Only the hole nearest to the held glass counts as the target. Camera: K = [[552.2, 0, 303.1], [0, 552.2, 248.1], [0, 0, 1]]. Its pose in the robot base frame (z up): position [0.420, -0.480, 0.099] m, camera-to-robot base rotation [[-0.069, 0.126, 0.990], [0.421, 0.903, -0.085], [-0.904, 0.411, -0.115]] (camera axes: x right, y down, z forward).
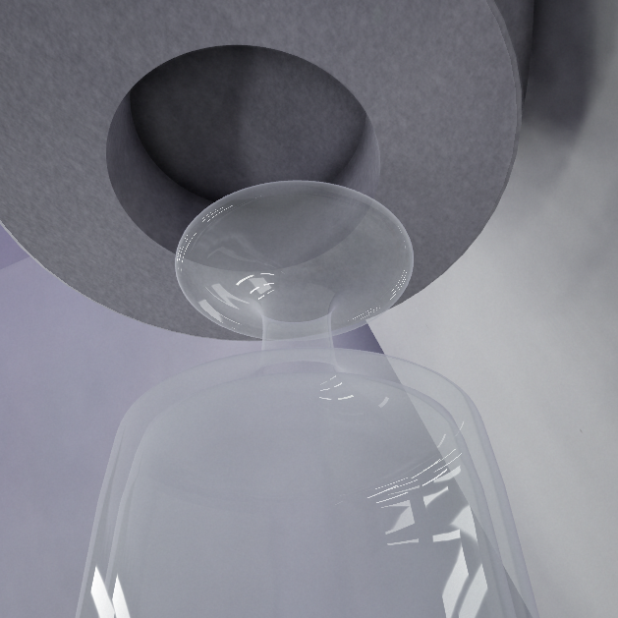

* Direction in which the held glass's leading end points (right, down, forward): [-0.04, -0.75, 0.67]
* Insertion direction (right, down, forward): [-0.03, -0.68, 0.73]
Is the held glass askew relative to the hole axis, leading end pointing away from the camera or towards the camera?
Towards
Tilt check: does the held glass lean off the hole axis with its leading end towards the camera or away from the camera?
Towards
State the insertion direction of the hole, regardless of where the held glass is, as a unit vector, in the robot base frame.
[0.64, -0.69, -0.33]
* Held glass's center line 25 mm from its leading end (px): (297, 353)
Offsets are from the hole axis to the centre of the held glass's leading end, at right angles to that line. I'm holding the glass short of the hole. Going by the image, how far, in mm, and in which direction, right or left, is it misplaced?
11.8 mm, right
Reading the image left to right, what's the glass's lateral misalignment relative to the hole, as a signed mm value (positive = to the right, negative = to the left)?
+11.8 mm
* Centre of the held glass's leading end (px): (294, 264)
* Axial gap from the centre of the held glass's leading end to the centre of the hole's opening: 7.2 mm
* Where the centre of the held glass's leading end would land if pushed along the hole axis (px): (294, 244)
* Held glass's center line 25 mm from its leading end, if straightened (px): (297, 347)
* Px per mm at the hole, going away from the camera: 3.6
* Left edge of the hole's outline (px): (108, 174)
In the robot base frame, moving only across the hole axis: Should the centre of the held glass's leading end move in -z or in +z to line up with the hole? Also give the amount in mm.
5.2 mm +z
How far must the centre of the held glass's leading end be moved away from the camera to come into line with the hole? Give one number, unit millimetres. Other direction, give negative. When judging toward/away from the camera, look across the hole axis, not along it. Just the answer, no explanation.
-20.4
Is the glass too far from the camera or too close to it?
Too far from the camera, by 20.4 mm.
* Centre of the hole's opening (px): (245, 177)
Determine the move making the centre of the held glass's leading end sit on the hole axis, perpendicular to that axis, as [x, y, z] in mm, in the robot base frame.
[-15.6, -16.9, 5.2]
